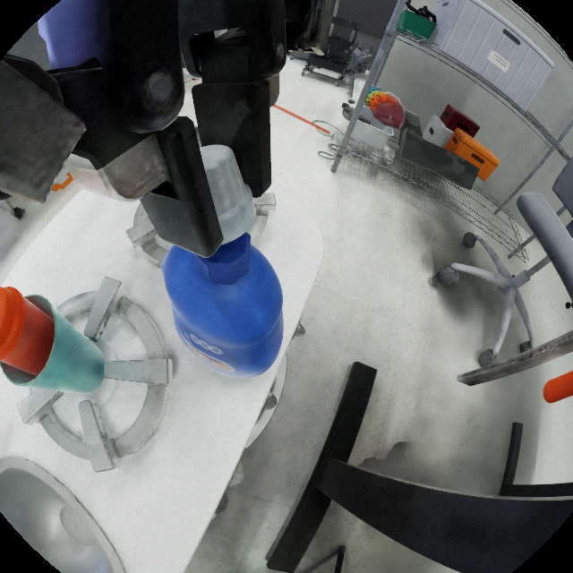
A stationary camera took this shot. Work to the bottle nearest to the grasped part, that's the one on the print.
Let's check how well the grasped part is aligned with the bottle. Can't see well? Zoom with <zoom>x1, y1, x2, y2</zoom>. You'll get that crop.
<zoom>150, 180, 270, 300</zoom>
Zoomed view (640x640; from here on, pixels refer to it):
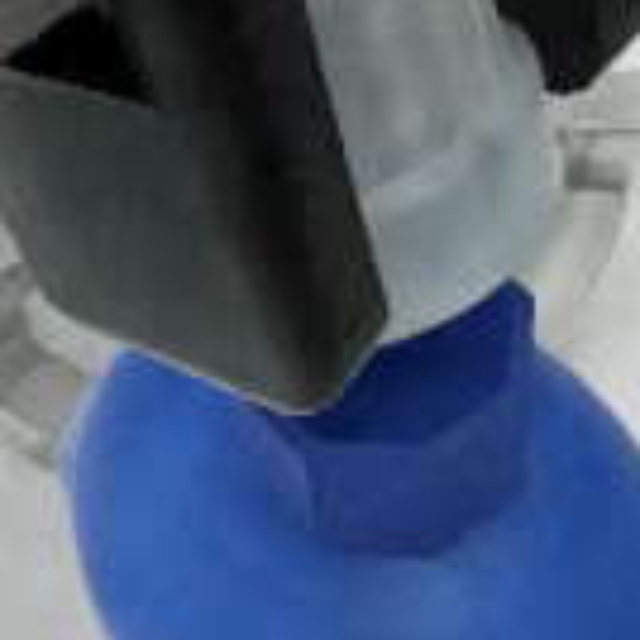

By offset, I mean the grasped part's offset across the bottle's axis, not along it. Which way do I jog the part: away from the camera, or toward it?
toward

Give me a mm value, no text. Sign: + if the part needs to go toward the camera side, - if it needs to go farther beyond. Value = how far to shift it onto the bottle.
6.5

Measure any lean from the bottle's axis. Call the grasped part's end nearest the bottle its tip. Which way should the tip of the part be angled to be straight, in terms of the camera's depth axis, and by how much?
Away from the camera, 9°

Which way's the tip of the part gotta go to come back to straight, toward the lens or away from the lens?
Away

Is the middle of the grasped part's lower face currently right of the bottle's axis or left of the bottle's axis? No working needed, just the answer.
Left

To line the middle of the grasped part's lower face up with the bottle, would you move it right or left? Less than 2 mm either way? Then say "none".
none

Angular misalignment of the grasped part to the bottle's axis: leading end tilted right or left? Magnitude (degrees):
Right, 14°
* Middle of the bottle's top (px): (385, 335)
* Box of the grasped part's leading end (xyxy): [184, 101, 563, 363]
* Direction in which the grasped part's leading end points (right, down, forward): [0.09, 0.57, 0.82]
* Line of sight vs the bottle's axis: 38°
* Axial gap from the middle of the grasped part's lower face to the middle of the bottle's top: 3.6 mm
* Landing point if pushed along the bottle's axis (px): (370, 256)
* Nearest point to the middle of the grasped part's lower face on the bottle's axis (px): (384, 298)
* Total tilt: 17°
